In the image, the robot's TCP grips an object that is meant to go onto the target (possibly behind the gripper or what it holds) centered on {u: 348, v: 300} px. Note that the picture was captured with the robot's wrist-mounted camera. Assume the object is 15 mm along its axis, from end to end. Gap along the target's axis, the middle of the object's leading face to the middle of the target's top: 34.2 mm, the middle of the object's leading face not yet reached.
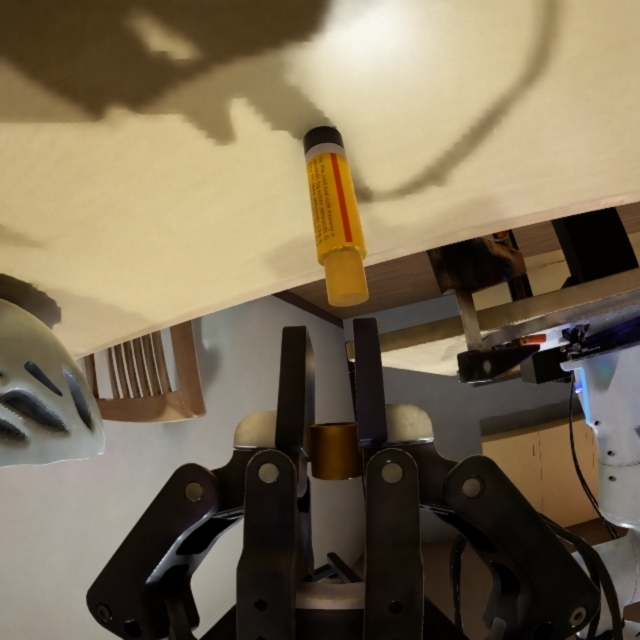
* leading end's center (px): [335, 424]
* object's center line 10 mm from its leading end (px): [337, 457]
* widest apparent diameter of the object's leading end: 52 px
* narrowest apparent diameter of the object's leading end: 3 px
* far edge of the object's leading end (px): [336, 422]
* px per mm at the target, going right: 3.5
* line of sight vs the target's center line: 72°
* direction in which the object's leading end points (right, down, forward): [-0.04, -0.97, 0.26]
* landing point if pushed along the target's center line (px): [322, 311]
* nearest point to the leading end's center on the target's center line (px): [365, 422]
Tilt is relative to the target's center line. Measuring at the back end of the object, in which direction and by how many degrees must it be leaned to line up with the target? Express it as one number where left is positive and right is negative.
-4°
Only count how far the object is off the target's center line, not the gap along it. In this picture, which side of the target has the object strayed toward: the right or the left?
It has strayed toward the left.
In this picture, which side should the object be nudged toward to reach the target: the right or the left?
It should be nudged toward the right.
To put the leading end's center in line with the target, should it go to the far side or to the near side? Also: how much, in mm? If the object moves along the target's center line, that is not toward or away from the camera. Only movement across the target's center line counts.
near side, 8.0 mm
